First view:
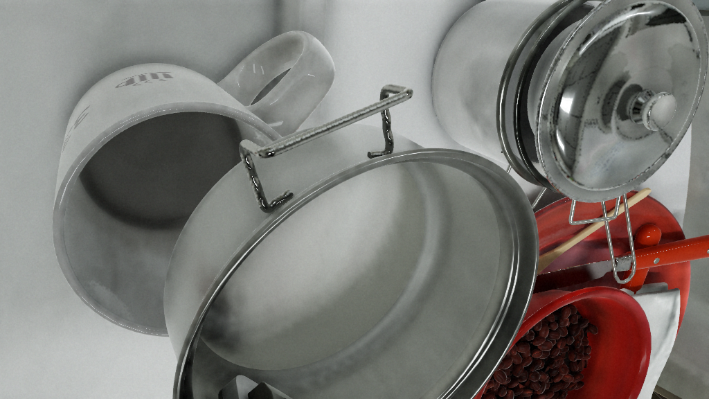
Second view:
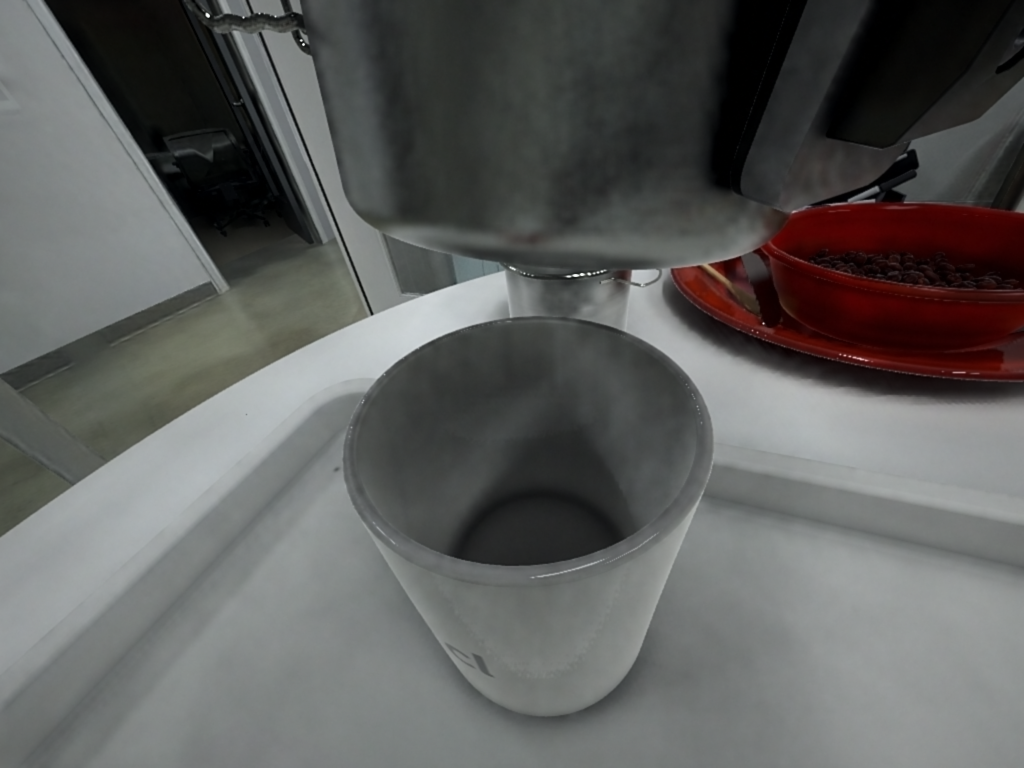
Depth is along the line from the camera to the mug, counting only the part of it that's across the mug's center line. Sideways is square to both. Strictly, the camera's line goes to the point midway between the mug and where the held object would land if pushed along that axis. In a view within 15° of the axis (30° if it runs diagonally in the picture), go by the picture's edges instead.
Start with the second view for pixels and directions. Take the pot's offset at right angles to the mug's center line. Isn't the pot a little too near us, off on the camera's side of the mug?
No

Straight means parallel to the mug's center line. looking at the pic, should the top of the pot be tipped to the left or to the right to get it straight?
left

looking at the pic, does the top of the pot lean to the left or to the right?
right

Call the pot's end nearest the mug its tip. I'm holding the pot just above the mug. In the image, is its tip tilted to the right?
No

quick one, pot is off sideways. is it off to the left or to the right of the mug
to the right

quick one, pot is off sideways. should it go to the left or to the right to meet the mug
to the left

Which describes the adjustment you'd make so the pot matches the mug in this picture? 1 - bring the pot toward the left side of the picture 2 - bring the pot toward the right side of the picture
1

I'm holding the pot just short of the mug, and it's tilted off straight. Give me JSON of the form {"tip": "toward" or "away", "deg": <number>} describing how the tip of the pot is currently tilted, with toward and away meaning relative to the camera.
{"tip": "toward", "deg": 4}

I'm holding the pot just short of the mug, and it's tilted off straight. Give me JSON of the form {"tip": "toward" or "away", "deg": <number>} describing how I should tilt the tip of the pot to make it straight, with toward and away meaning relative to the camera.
{"tip": "away", "deg": 4}

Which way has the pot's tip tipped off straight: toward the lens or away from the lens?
Toward the lens, by 4°.
